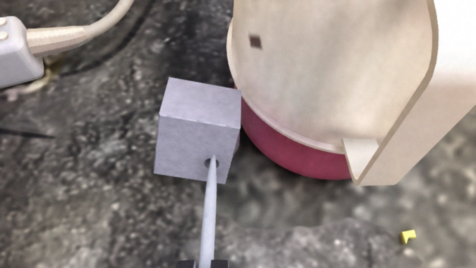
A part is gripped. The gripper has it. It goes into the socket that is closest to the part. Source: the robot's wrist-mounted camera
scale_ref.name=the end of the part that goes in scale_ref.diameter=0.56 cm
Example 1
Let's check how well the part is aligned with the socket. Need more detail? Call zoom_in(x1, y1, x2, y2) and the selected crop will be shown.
zoom_in(160, 120, 260, 220)
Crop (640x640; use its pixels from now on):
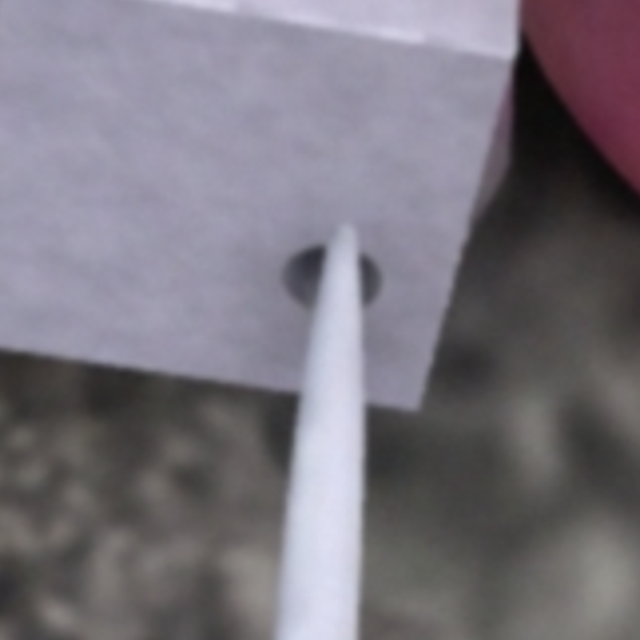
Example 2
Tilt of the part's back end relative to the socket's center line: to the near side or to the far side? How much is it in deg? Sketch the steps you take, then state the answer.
Leading end at (343, 234)
30 mm back along its center line: (323, 519)
If it were straight, that would be at (317, 511)
The difference has a component of 8.0 px to the far side
At about 8.53 px/mm, that's 8.0 / 8.53 = 0.9 mm
Its back end leans asin(0.9 / 30) = 2° that way, so its leading end points to the near side
Answer: Far side, 2°
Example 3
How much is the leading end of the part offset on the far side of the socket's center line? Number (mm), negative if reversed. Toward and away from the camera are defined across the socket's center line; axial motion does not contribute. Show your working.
Leading end at (343, 234), socket at (332, 279)
Gap along the axis ≈ 0.5 mm
Pushed straight in, it lands at (343, 230)
Its miss has a component of 49.5 px to the near side
Scale that way ≈ 8.34 px/mm
Offset = 49.5 / 8.34 = 5.9 mm
Answer: -5.9
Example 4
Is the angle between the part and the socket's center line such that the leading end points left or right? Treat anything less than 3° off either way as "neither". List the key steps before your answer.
Leading end at (343, 234)
30 mm back along its center line: (323, 519)
If it were straight, that would be at (317, 511)
The difference has a component of 7.2 px right
At about 13.33 px/mm, that's 7.2 / 13.33 = 0.5 mm
Its back end leans asin(0.5 / 30) = 1° that way, so its leading end points left
Answer: neither
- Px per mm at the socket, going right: 11.7
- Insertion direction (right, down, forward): [0.02, -0.65, 0.76]
